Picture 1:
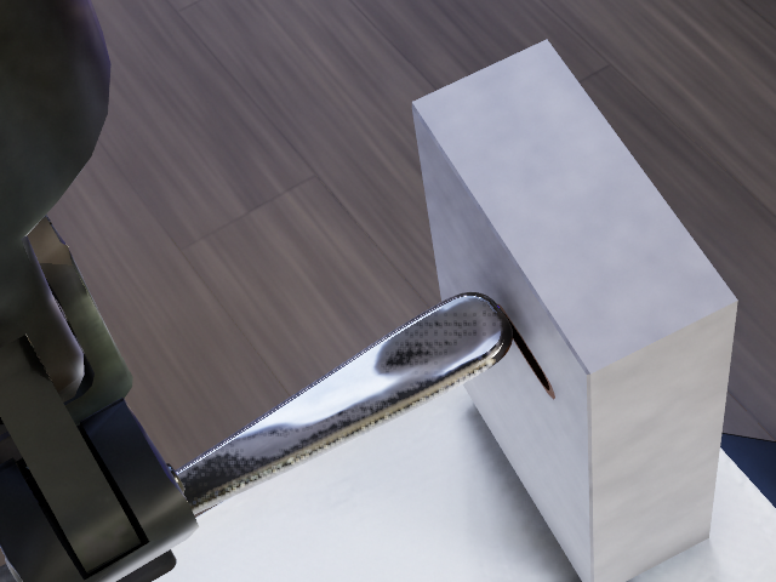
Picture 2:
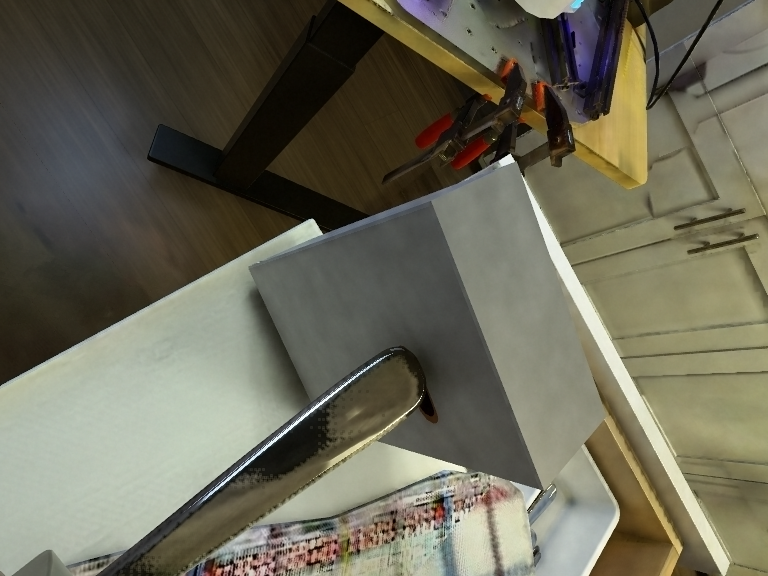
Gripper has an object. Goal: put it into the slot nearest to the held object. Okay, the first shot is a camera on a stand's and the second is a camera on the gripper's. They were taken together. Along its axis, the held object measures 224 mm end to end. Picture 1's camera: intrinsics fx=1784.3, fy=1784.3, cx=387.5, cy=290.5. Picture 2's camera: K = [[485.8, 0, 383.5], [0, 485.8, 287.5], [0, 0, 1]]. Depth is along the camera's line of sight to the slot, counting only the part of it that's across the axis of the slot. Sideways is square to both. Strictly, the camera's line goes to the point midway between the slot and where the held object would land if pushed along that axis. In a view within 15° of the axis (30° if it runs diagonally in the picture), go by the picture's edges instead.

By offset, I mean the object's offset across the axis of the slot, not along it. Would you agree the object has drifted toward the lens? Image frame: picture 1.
Yes
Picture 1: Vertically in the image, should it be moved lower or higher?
Lower
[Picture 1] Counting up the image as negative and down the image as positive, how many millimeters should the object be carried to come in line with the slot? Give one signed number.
+9.6 mm
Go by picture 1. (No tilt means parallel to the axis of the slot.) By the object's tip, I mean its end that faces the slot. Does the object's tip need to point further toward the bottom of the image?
Yes
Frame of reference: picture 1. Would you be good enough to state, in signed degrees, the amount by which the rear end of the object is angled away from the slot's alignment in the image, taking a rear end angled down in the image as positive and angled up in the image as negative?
+4°
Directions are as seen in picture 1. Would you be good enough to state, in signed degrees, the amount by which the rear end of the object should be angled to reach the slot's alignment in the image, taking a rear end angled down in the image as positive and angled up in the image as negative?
-4°
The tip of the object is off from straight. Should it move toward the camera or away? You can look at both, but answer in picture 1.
away
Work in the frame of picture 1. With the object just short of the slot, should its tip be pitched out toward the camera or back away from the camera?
Back away from the camera
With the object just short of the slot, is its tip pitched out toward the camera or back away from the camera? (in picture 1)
Out toward the camera
